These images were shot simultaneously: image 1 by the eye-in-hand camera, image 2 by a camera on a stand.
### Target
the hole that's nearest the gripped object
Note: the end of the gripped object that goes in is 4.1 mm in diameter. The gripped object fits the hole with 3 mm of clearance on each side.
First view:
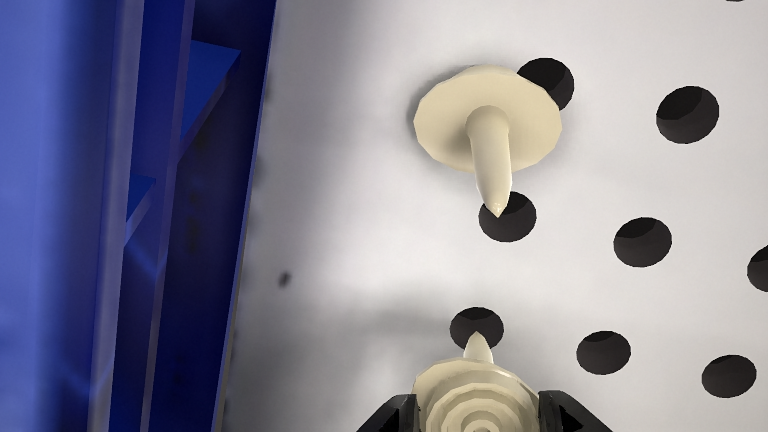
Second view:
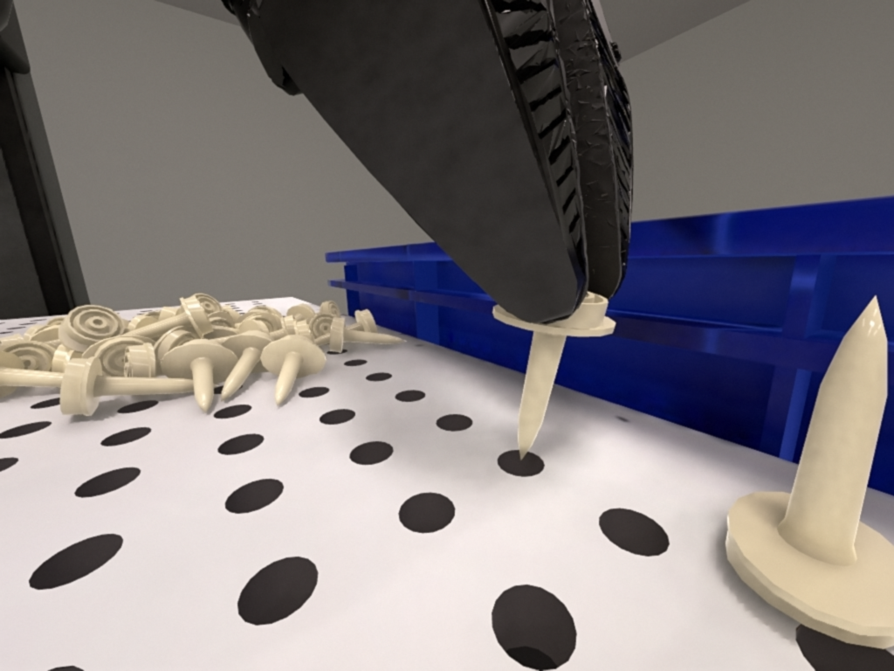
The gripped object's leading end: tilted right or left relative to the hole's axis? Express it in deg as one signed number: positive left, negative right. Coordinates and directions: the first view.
0
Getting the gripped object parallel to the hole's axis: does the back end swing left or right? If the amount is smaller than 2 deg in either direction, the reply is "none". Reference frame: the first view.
none
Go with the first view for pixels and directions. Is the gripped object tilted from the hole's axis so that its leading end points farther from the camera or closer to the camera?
farther
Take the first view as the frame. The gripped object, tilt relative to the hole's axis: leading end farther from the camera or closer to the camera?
farther
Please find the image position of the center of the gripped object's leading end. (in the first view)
(476, 330)
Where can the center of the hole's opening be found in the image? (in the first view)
(476, 329)
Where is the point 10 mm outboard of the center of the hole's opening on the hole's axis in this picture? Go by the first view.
(478, 361)
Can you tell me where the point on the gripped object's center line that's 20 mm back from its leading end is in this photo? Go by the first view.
(478, 379)
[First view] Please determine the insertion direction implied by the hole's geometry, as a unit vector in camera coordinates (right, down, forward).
[0.06, -0.45, 0.89]
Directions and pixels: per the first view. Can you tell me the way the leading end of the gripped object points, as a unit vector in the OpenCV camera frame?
[0.08, -0.28, 0.96]
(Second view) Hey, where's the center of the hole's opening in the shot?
(520, 462)
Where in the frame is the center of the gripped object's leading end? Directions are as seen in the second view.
(520, 460)
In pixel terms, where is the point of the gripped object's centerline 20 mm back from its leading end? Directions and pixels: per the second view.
(539, 379)
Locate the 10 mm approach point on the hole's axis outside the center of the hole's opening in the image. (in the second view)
(521, 420)
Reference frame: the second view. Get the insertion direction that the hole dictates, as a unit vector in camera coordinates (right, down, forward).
[0.03, 0.98, 0.22]
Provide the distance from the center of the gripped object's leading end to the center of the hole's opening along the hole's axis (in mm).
0.4
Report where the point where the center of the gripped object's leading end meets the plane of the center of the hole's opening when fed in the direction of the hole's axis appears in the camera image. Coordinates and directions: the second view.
(520, 462)
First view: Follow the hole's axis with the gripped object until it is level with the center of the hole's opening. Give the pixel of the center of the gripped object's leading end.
(476, 329)
